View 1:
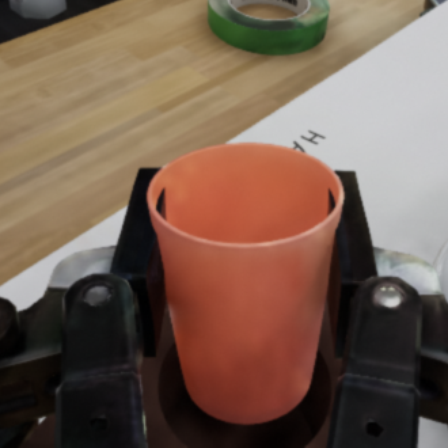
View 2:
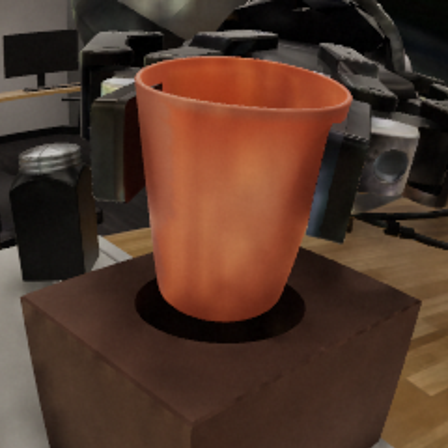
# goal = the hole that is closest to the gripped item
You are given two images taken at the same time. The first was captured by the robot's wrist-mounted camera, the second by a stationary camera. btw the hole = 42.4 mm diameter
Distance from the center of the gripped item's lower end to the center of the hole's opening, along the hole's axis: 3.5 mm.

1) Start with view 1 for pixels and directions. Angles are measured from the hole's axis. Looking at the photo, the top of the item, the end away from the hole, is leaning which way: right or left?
left
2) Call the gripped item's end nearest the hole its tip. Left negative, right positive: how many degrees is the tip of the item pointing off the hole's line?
6°
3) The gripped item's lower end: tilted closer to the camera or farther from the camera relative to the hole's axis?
Closer
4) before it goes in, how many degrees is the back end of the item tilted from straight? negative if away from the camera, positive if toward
-11°
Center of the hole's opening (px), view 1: (245, 381)
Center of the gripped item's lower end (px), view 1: (248, 376)
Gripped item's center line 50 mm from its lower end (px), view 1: (246, 196)
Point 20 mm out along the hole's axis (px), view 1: (251, 330)
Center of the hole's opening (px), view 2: (220, 299)
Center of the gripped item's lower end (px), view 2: (220, 285)
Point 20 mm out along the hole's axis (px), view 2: (225, 223)
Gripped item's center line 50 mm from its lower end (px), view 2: (244, 87)
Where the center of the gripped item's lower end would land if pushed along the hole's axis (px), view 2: (219, 297)
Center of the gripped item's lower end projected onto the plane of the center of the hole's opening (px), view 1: (247, 384)
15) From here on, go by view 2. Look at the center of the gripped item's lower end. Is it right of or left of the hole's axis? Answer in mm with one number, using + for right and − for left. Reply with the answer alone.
-0.4
